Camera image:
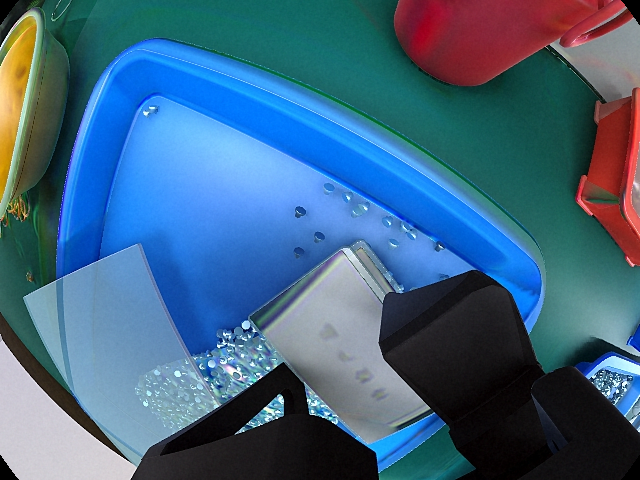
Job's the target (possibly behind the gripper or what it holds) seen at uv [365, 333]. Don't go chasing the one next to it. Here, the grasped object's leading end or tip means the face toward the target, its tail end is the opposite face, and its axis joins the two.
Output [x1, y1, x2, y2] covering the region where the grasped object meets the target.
[210, 140, 550, 480]
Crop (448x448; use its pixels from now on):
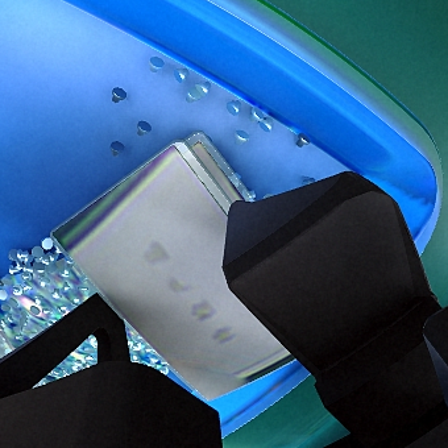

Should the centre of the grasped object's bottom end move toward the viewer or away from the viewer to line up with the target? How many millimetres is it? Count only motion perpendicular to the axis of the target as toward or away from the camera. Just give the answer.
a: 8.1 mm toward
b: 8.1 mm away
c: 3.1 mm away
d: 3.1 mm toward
c

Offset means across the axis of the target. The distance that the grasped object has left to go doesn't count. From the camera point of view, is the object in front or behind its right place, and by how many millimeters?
In front, 3.1 mm

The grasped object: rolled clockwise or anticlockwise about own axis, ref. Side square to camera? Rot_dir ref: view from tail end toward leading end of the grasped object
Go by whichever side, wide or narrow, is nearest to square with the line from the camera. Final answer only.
anticlockwise

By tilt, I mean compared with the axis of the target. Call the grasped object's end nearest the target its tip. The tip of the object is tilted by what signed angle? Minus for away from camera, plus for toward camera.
-7°

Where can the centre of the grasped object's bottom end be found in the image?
[198, 296]

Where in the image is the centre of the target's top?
[204, 255]

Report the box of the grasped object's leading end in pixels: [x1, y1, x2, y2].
[48, 134, 329, 399]

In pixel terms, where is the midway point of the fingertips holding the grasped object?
[173, 266]

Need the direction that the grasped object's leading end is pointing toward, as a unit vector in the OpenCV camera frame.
[0.15, -0.11, 0.98]

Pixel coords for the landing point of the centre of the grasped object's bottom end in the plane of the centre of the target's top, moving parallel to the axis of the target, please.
[194, 250]
